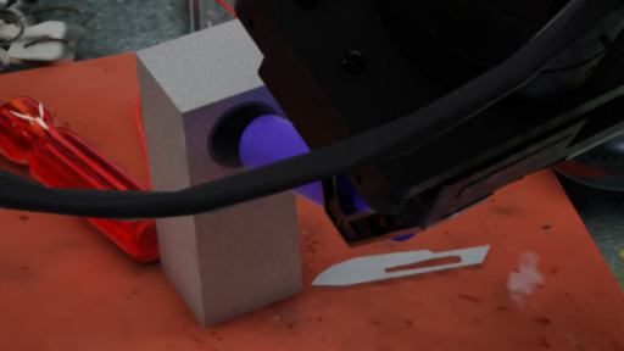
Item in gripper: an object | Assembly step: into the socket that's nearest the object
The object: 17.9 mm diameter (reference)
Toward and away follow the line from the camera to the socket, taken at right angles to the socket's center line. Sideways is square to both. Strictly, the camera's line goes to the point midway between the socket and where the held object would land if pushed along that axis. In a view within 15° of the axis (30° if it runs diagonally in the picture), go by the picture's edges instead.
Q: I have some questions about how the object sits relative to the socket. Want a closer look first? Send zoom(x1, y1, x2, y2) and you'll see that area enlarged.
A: zoom(160, 60, 330, 230)
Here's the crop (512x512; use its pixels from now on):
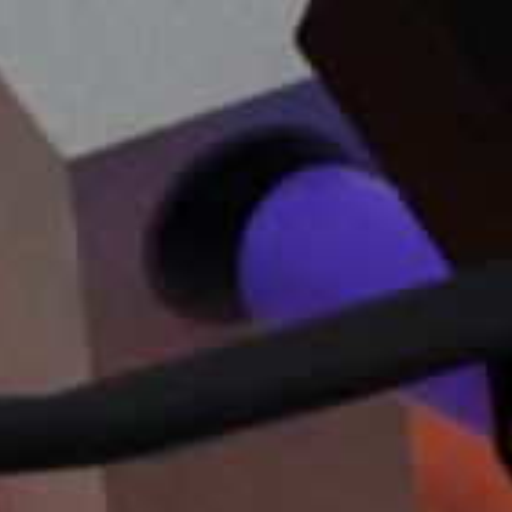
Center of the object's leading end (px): (310, 251)
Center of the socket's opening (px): (251, 225)
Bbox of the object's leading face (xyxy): [233, 162, 385, 339]
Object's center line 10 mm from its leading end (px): (368, 279)
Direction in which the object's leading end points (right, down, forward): [-0.58, -0.28, 0.77]
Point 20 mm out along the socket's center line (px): (342, 339)
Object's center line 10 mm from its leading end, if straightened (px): (355, 307)
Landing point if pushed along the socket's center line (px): (298, 236)
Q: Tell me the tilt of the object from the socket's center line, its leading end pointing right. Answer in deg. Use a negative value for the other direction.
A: -15.5
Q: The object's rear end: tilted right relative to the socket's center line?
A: Yes
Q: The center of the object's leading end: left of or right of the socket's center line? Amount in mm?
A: 3 mm right
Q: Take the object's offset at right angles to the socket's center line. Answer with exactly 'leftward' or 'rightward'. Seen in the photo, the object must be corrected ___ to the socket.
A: leftward
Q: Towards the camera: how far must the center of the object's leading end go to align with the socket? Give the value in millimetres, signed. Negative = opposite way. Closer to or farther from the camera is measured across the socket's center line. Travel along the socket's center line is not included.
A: 5
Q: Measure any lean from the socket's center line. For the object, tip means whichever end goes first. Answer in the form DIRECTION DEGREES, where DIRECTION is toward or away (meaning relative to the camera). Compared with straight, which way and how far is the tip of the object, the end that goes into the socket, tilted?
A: away 8.6
